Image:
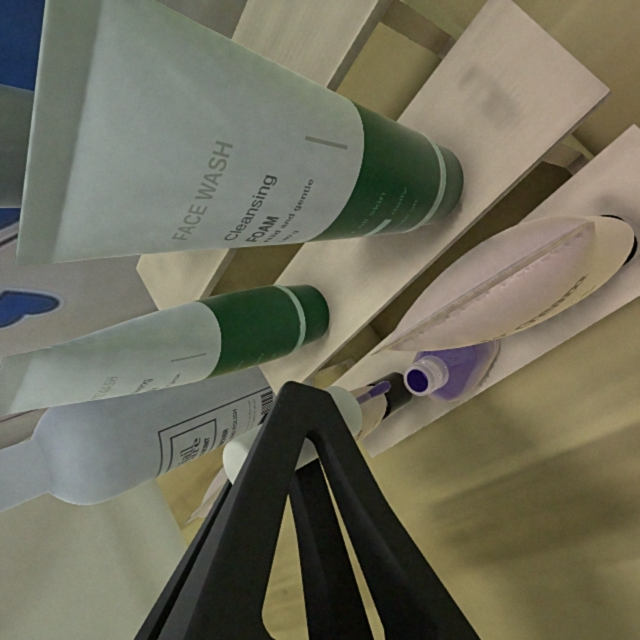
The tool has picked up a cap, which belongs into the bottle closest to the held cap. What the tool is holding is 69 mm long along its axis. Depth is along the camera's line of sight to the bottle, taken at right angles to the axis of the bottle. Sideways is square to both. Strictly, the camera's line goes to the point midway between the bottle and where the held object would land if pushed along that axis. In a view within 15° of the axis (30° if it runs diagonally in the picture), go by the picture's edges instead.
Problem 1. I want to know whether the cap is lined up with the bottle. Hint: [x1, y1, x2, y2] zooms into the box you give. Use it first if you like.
[310, 320, 450, 460]
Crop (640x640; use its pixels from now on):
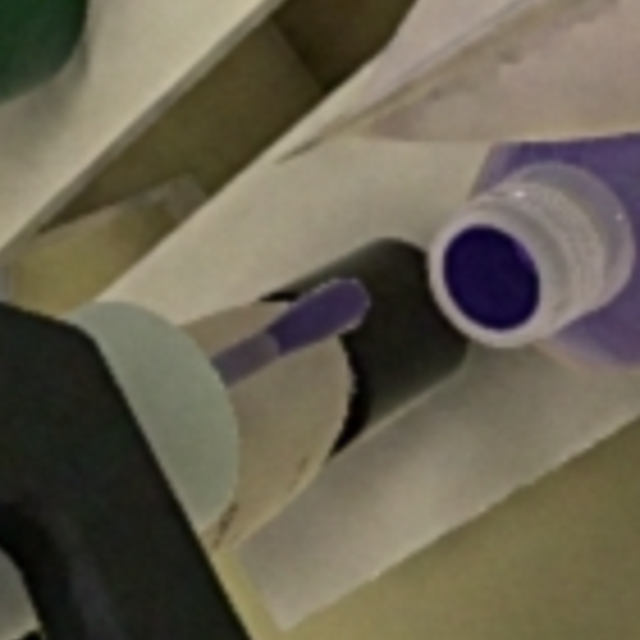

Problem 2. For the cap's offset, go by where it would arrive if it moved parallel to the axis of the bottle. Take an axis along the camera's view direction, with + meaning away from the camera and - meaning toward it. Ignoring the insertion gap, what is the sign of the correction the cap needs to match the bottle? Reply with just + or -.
-

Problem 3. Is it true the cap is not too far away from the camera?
No

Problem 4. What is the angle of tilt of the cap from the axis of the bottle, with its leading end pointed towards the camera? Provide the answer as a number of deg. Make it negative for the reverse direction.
0
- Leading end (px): (353, 297)
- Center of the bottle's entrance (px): (489, 278)
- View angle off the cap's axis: 38°
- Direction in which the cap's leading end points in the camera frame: [0.65, -0.19, 0.73]
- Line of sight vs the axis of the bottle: 34°
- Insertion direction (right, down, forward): [0.65, -0.19, 0.73]
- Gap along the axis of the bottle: 13.8 mm
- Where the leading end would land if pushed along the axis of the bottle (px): (440, 248)
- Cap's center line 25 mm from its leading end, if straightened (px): (161, 402)
